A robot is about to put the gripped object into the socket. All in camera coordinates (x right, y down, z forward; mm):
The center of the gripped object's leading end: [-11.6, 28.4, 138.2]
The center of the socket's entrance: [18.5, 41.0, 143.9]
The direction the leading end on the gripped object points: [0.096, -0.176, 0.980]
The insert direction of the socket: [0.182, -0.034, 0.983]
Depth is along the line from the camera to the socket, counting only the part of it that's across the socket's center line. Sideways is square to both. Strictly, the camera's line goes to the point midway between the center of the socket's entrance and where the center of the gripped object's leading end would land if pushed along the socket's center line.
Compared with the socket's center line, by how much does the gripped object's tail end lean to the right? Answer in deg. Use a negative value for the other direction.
8.2

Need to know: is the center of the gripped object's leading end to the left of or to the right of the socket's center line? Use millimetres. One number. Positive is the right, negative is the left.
-31

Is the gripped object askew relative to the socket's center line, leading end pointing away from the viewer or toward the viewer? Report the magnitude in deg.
Toward, 4.8°
